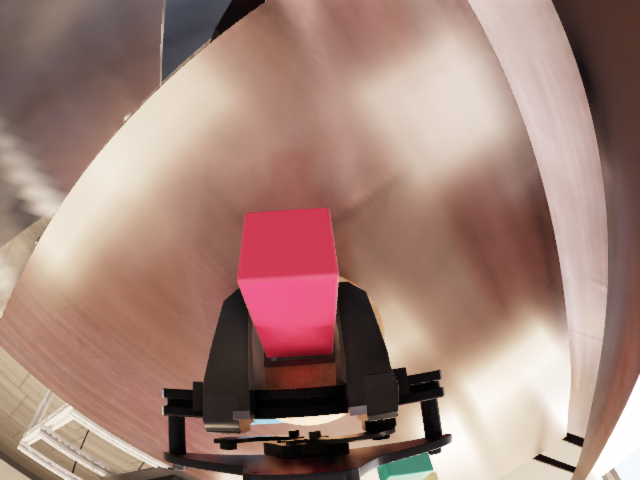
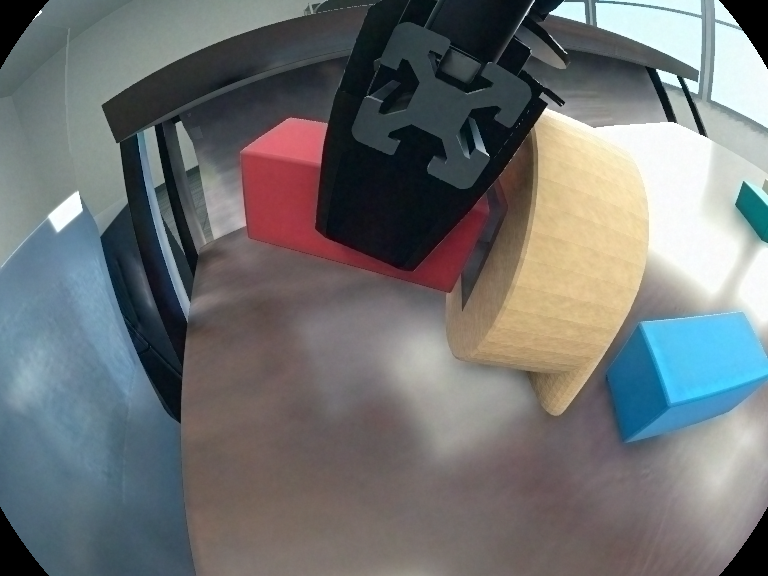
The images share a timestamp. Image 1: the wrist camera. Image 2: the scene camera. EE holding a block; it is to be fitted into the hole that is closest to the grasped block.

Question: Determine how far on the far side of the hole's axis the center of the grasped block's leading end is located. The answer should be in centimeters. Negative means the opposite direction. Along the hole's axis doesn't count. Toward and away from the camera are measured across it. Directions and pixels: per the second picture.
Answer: -0.20
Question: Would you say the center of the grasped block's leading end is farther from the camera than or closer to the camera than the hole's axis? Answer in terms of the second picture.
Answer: closer
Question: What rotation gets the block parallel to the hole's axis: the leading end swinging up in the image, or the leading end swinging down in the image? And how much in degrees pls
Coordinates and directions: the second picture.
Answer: up, 4.8 degrees
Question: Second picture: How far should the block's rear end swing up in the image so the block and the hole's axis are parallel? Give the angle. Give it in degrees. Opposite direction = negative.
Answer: -4.8
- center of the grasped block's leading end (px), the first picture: (298, 328)
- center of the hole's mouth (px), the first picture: (303, 330)
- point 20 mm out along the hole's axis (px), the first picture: (299, 306)
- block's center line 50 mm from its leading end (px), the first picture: (289, 261)
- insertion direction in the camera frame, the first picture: [0.03, 0.73, 0.69]
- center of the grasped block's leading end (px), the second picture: (468, 226)
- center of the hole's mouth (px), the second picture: (477, 226)
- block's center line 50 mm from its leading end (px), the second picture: (298, 181)
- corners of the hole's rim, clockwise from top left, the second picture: (486, 161), (502, 211), (464, 298), (461, 236)
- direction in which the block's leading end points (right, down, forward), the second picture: [0.96, 0.27, 0.02]
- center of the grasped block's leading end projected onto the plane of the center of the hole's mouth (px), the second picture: (478, 228)
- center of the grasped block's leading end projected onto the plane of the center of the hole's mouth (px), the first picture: (298, 332)
